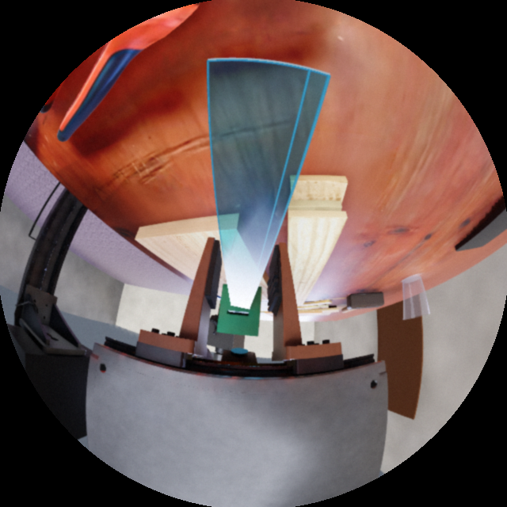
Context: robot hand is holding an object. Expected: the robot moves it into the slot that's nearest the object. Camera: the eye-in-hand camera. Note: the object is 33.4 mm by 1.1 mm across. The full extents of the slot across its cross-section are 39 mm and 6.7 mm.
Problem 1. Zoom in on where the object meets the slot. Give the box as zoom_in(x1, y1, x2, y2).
zoom_in(190, 260, 290, 360)
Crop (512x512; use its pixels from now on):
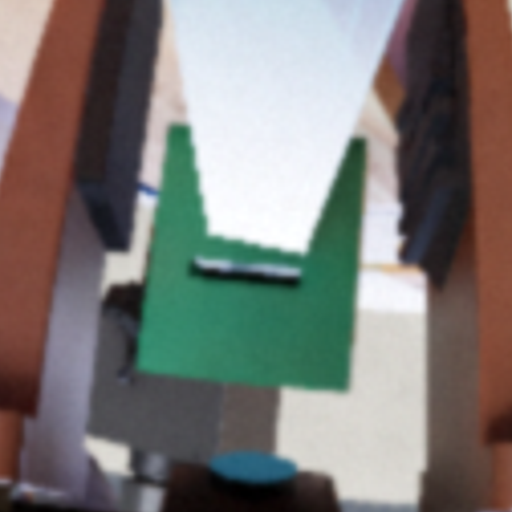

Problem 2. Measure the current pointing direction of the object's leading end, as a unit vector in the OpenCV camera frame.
[-0.09, 0.46, 0.88]

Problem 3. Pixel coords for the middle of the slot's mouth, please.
(243, 273)

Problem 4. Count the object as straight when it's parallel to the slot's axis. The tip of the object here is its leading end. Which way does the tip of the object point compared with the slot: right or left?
Left

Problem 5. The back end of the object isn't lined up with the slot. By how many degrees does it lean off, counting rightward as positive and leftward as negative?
+8°

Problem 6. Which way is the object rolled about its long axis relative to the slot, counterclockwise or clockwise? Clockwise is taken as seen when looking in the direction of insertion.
clockwise

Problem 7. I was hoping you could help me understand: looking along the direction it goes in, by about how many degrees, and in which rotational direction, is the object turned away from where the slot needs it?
6° clockwise

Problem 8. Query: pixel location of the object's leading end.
(257, 242)

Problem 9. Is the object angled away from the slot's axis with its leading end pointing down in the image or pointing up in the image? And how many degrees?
1 deg down

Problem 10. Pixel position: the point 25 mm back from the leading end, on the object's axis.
(258, 228)

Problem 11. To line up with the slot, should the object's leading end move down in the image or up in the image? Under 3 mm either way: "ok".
down

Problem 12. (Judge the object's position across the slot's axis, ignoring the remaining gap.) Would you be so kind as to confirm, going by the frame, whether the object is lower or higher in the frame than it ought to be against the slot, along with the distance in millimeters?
Higher, 11 mm

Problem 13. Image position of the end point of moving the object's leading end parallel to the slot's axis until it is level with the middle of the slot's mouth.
(258, 243)
